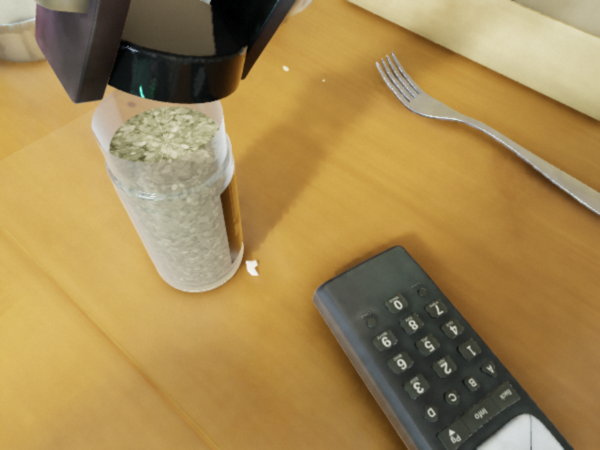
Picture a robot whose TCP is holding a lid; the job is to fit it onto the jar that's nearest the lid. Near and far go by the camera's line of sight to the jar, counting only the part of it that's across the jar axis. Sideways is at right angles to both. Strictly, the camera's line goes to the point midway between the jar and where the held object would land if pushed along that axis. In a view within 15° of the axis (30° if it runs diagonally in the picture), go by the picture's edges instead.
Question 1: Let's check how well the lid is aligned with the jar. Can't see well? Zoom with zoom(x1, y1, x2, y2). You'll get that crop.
zoom(50, 0, 320, 270)
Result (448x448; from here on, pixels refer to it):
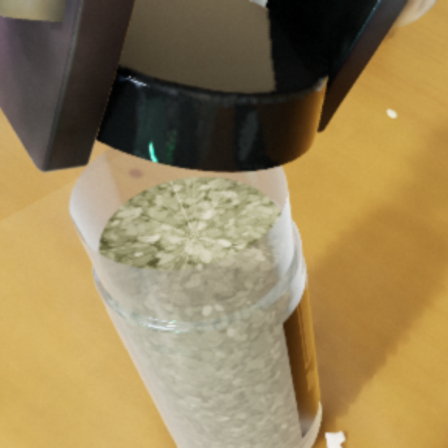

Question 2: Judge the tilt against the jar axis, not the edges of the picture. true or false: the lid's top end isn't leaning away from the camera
false

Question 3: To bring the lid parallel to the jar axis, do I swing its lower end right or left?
Right

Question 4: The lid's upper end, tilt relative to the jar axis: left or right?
Right

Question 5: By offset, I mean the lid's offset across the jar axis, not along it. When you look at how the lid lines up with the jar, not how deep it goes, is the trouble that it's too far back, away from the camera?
Yes

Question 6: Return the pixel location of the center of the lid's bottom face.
(189, 102)

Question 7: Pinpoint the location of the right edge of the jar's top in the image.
(285, 218)

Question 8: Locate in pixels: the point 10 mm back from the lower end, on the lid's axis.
(193, 44)

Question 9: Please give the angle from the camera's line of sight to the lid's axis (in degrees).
64

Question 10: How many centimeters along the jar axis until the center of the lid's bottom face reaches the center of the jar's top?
2.56 cm

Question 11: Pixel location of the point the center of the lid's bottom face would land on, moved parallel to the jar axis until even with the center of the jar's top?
(216, 212)
